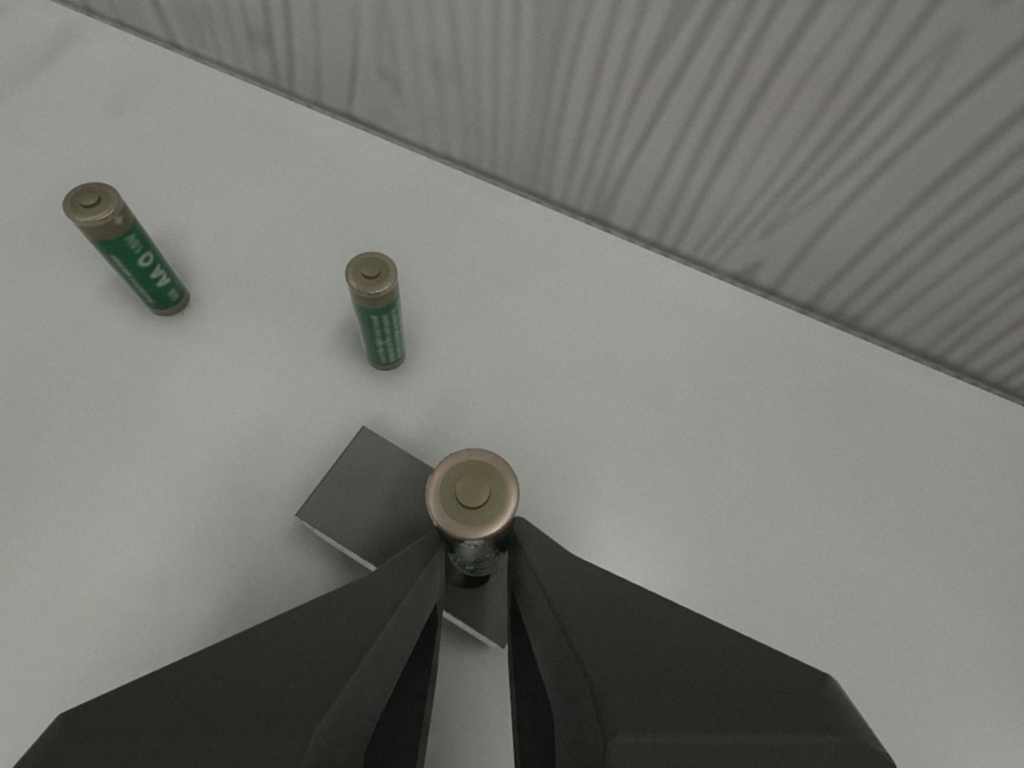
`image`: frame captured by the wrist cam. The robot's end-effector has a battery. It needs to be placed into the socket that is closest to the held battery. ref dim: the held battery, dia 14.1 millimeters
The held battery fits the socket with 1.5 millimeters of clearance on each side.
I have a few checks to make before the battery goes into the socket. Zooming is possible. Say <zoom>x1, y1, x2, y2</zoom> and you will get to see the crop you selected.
<zoom>400, 470, 540, 610</zoom>
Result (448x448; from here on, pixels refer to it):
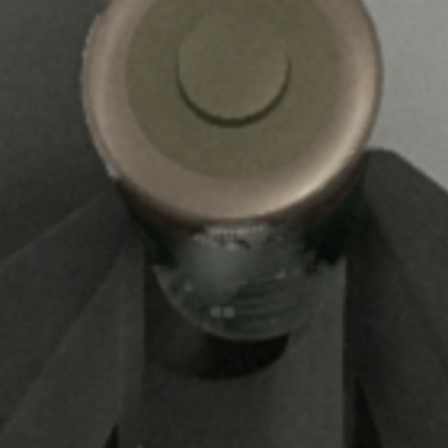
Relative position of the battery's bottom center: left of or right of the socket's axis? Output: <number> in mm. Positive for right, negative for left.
+1.8
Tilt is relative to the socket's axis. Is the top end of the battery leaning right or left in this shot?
Left.
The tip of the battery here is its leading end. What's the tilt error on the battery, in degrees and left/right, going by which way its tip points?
5° right
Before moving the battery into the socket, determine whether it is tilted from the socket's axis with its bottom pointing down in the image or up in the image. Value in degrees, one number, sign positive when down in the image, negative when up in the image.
0
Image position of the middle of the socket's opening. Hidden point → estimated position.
[217, 263]
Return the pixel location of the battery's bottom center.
[250, 237]
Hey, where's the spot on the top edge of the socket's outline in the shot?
[221, 151]
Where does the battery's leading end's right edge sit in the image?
[349, 238]
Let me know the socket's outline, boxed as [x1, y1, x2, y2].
[106, 152, 327, 380]
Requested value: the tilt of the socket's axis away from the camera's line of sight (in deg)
8 deg
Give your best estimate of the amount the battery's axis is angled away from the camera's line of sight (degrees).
9 deg
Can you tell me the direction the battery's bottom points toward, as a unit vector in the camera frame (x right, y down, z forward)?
[-0.04, 0.42, 0.91]
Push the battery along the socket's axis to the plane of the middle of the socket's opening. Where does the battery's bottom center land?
[240, 261]
